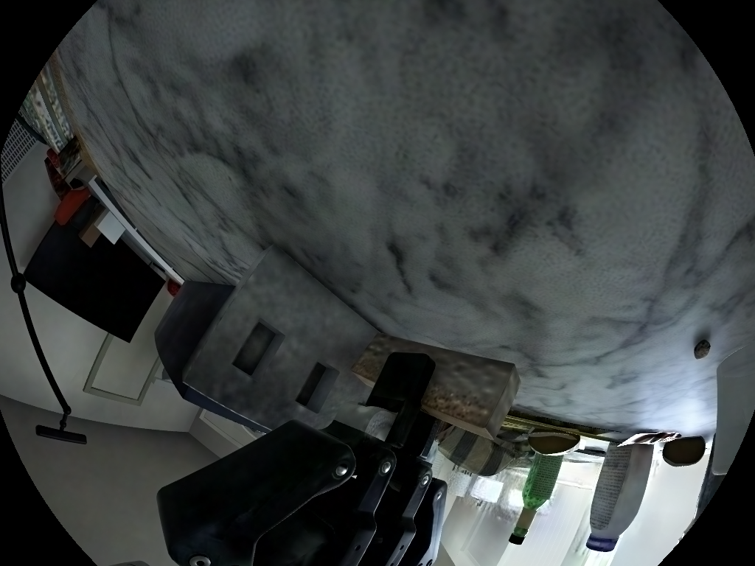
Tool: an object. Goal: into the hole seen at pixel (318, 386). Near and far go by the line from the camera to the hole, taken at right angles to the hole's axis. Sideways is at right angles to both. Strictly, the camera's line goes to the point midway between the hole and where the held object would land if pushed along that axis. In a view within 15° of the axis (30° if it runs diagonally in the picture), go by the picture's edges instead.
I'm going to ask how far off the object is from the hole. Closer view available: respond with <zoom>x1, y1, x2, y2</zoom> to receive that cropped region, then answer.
<zoom>240, 180, 600, 540</zoom>
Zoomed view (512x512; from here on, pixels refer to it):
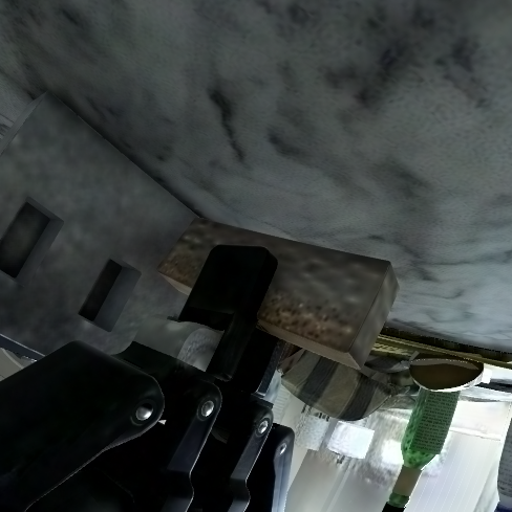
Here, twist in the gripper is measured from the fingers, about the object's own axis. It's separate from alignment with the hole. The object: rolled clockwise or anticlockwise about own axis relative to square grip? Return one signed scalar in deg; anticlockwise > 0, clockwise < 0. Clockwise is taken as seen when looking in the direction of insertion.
-4
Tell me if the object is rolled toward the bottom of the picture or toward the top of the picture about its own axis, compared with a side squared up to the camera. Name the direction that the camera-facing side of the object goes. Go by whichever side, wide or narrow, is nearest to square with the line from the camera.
up
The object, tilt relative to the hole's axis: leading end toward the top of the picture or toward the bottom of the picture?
up
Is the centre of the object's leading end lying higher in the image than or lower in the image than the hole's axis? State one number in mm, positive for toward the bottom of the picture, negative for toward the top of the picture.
-22.1
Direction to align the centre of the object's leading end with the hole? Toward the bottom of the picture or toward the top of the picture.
down
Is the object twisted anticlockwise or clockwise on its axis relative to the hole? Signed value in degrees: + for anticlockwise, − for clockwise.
-8
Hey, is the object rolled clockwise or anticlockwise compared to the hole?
clockwise
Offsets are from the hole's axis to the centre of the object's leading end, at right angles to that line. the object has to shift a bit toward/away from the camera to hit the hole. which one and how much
toward, 18.7 mm
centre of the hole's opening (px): (110, 293)
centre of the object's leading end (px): (186, 253)
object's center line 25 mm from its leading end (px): (234, 271)
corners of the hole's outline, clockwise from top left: (111, 252), (142, 272), (110, 333), (76, 316)
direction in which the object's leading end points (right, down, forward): [-0.62, -0.03, 0.78]
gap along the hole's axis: 11.6 mm
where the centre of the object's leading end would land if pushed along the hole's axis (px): (167, 249)
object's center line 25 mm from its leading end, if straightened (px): (235, 261)
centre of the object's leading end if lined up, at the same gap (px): (126, 301)
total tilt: 7 degrees
